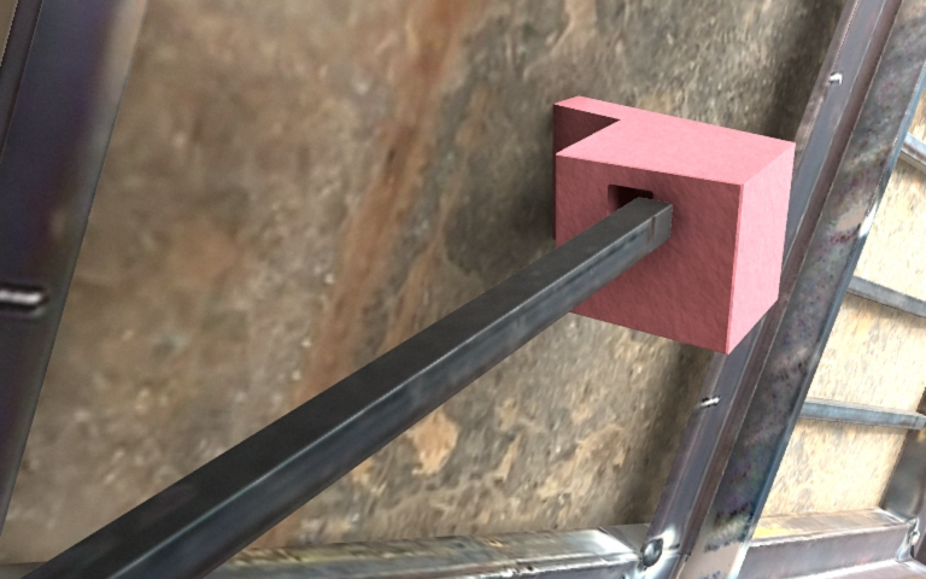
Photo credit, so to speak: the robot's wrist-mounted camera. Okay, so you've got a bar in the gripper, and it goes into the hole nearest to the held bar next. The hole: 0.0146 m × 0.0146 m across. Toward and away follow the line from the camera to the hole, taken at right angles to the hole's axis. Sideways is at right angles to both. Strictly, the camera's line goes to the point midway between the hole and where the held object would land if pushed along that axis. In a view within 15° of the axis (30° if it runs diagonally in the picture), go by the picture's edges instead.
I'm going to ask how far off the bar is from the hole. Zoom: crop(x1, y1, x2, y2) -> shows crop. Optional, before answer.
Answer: crop(540, 140, 710, 310)
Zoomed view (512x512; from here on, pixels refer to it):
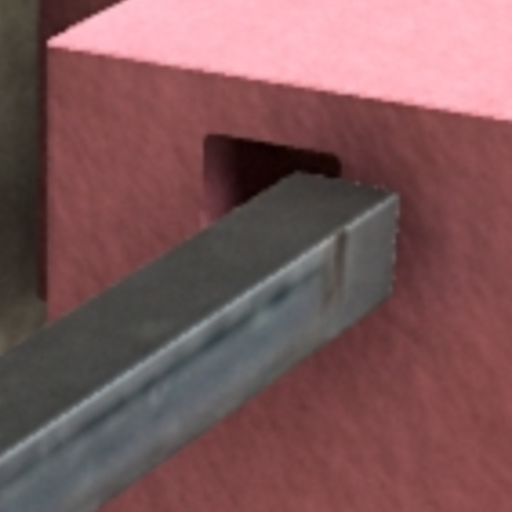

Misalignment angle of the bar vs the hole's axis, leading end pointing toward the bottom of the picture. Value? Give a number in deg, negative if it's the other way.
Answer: 1

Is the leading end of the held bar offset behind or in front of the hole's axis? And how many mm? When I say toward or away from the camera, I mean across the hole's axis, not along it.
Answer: In front, 6.6 mm

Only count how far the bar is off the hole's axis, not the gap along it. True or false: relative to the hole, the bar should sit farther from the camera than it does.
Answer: True
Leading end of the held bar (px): (344, 233)
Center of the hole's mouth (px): (269, 214)
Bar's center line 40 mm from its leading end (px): (134, 374)
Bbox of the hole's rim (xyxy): [200, 131, 341, 298]
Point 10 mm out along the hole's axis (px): (221, 247)
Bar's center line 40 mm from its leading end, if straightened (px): (139, 382)
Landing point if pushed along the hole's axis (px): (351, 228)
